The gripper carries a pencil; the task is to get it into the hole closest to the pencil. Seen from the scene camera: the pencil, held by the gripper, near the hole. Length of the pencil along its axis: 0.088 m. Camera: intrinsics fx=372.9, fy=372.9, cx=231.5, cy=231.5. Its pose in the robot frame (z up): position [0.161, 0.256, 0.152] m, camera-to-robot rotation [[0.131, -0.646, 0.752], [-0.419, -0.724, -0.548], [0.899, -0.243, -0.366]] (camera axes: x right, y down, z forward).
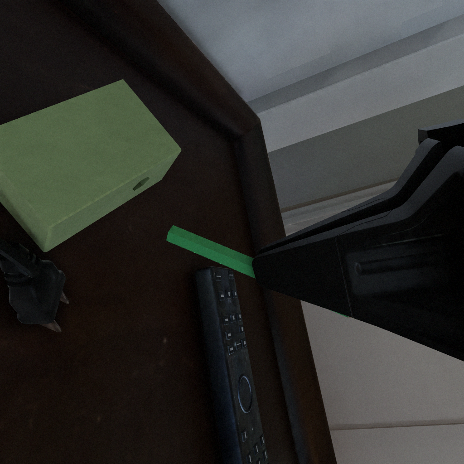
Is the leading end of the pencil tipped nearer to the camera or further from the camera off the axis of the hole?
Further
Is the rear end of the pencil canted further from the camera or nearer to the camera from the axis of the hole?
Nearer
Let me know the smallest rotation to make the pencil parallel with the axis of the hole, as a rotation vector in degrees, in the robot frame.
[28, -12, 1]
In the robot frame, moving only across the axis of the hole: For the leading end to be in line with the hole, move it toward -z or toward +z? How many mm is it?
8 mm +z
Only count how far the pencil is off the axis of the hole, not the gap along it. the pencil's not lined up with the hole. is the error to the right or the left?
to the left
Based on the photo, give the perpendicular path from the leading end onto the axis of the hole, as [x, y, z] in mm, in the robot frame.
[-5.9, 6.4, 8.4]
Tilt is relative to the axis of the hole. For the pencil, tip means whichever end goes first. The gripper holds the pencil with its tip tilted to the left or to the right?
The tip is tilted to the left.
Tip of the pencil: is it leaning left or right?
Left.
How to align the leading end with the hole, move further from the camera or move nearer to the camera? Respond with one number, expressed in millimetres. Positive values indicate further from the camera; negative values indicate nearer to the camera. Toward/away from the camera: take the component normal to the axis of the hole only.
-12
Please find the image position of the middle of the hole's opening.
(141, 183)
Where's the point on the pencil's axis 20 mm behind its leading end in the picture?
(215, 252)
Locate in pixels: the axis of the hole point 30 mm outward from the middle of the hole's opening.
(192, 244)
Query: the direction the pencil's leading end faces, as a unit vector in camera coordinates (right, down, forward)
[-0.91, -0.37, 0.19]
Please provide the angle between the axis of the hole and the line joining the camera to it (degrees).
78
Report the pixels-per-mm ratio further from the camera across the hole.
0.6
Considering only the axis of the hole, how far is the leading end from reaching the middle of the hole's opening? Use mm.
21 mm
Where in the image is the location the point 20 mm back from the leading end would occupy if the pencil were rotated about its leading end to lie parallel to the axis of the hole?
(202, 270)
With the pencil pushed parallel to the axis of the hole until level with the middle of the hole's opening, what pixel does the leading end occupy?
(137, 194)
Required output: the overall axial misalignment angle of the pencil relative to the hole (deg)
31
